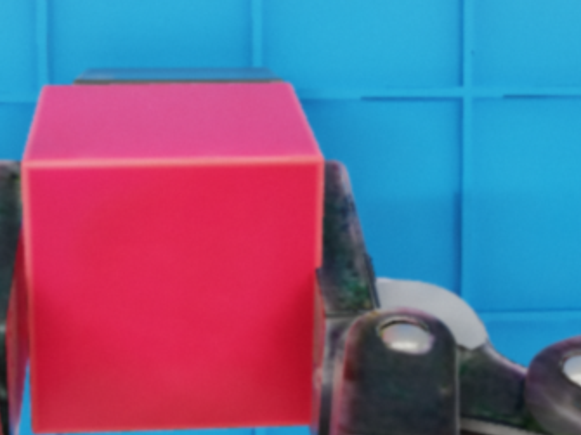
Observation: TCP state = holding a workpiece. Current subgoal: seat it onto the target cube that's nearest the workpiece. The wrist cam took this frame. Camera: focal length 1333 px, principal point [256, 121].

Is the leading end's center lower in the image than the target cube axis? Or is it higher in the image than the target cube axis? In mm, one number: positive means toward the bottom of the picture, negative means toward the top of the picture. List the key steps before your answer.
Leading end at [168, 200], target cube at [179, 184]
Gap along the axis ≈ 29.6 mm
Pushed straight on, it lands at [168, 173]
Its miss has a component of 11.2 px toward the top of the picture
Scale that way ≈ 5.98 px/mm
Offset = 11.2 / 5.98 = 1.9 mm
So: -1.9
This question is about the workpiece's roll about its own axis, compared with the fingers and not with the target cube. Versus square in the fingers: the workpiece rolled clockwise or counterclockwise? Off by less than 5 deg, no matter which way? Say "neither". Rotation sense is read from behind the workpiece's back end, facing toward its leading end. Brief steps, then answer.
Across its leading end, its midline runs from [45, 203] to [289, 198]
Square in the fingers, that would run from [45, 203] to [289, 198]
So it's rolled about 0°
So: neither
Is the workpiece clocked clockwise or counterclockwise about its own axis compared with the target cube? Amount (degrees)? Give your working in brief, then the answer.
Across its leading end, its midline runs from [45, 203] to [289, 198]
Matched to the target cube, that would run from [45, 203] to [289, 198]
So it's rolled about 0°
So: 0 deg
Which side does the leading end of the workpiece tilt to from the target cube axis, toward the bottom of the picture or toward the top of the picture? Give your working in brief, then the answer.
Leading end at [168, 200]
30 mm back along its center line: [173, 283]
If it were straight, that would be at [168, 239]
The difference has a component of 45.1 px toward the bottom of the picture
At about 8.1 px/mm, that's 45.1 / 8.1 = 5.6 mm
Its back end leans asin(5.6 / 30) = 11° that way, so its leading end points toward the top of the picture
So: Up
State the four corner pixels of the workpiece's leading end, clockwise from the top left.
[41, 84], [291, 81], [287, 309], [49, 315]
